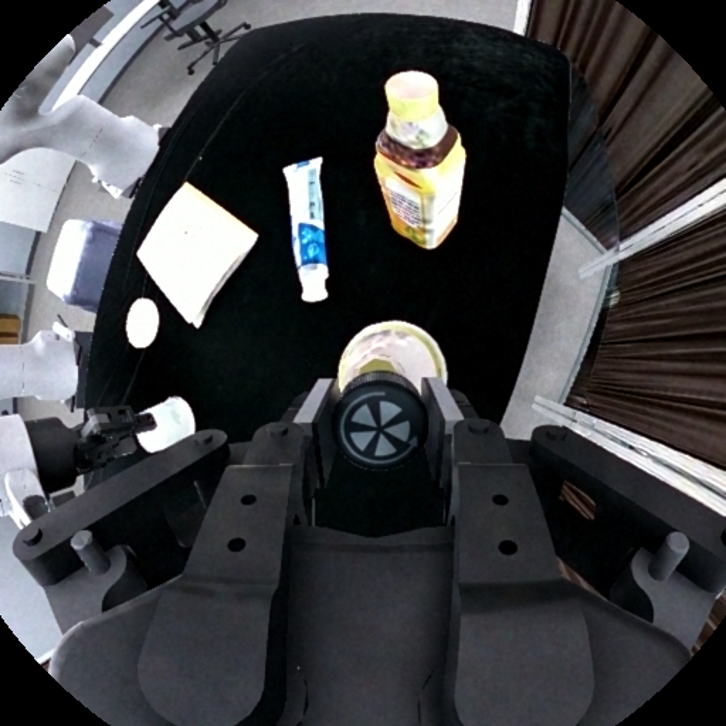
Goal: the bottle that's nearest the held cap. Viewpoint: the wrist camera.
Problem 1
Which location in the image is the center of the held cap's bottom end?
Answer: (380, 412)
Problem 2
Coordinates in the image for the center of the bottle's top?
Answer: (374, 383)
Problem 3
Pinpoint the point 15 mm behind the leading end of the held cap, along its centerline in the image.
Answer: (379, 428)
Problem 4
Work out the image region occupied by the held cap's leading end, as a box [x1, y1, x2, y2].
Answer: [337, 369, 423, 451]
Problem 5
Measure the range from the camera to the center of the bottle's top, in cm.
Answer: 13.1 cm
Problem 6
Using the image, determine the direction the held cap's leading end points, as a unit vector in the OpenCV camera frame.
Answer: [0.06, -0.18, 0.98]
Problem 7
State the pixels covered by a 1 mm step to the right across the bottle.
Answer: 2.3
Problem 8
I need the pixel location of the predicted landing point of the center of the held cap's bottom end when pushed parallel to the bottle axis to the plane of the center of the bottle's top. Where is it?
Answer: (387, 403)
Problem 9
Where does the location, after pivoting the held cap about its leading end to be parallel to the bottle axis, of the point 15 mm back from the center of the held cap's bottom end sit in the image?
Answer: (372, 420)
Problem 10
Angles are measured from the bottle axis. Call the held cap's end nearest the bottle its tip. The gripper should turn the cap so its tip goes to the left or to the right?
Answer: So the tip goes to the right.
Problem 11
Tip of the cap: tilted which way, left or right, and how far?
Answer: 9° to the left
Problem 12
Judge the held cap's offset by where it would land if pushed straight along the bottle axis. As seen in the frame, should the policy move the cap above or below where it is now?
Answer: Above
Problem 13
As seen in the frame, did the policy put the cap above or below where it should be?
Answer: Below
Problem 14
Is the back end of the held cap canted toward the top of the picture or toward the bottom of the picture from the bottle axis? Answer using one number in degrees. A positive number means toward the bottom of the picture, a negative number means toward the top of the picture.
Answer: 9
